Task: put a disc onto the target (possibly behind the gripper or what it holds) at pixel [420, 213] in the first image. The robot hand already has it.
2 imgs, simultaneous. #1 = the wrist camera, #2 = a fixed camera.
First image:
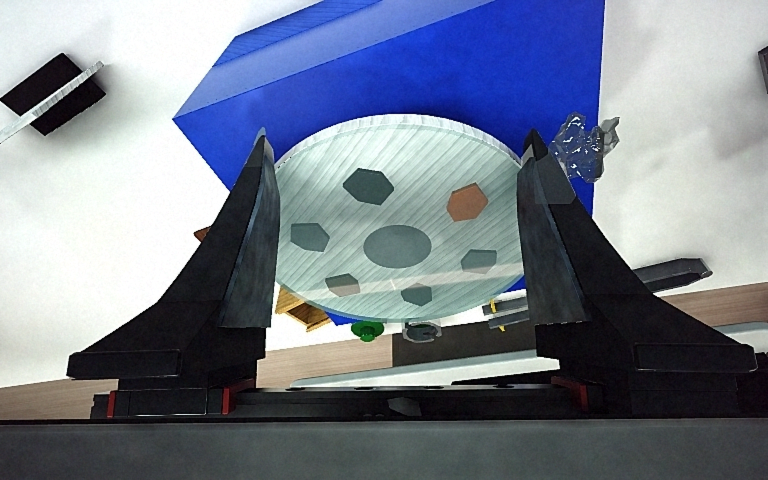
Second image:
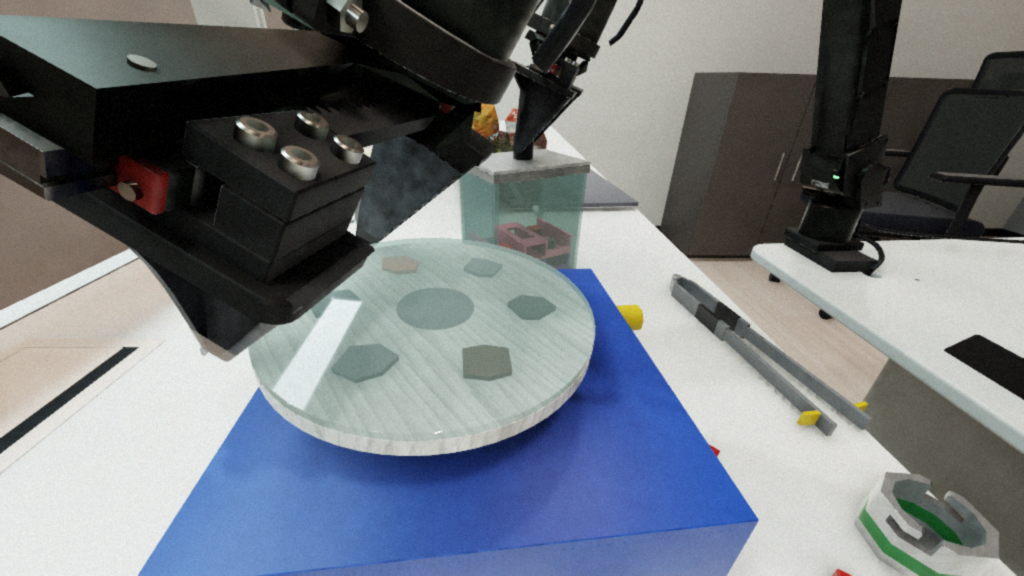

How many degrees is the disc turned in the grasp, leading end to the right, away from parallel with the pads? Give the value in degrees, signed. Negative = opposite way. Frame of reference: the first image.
0
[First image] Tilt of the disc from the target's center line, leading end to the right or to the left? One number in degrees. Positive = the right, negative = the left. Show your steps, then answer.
Leading end at (397, 237)
10 mm back along its center line: (397, 254)
If it were straight, that would be at (397, 254)
The difference has a component of 0.3 px to the left
At about 2.31 px/mm, that's 0.3 / 2.31 = 0.1 mm
Its tail end leans asin(0.1 / 10) = 1° that way, so its leading end points to the right
Answer: 1
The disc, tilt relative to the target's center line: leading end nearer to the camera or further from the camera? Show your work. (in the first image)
Leading end at (397, 237)
10 mm back along its center line: (397, 254)
If it were straight, that would be at (397, 254)
The difference has a component of 0.9 px further from the camera
At about 1.56 px/mm, that's 0.9 / 1.56 = 0.6 mm
Its tail end leans asin(0.6 / 10) = 3° that way, so its leading end points nearer to the camera
Answer: nearer
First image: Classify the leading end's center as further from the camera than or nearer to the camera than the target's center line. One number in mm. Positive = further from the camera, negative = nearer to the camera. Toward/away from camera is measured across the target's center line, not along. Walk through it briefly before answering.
The first image: leading end at (397, 237), target at (420, 213)
The second image: leading end at (436, 319), target at (467, 354)
Let g be the gap along the axis, d the offset away from the first image's camera, and s the offset to the right in the first image
s ≈ -11.8 mm
In the first image it looks 9.8 mm out along the axis: 0.67 g + 0.74 d + 0.03 s = 9.8
In the second image it looks 14.3 mm out along the axis: 0.78 g - 0.15 d + 0.61 s = 14.3
Solving: g = 25.7 mm, d = -9.6 mm
Answer: -9.6
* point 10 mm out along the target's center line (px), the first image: (421, 226)
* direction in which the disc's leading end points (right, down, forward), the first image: [0.00, -0.76, 0.66]
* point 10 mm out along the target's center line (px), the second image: (466, 336)
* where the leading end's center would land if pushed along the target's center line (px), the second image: (440, 369)
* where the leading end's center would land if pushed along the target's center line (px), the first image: (395, 200)
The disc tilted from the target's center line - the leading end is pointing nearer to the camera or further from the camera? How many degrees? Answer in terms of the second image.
further, 2 degrees
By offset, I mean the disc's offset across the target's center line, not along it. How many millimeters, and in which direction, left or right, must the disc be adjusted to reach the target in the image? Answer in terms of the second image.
12.3 mm, right
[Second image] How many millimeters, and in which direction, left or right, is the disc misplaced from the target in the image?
12.3 mm, left
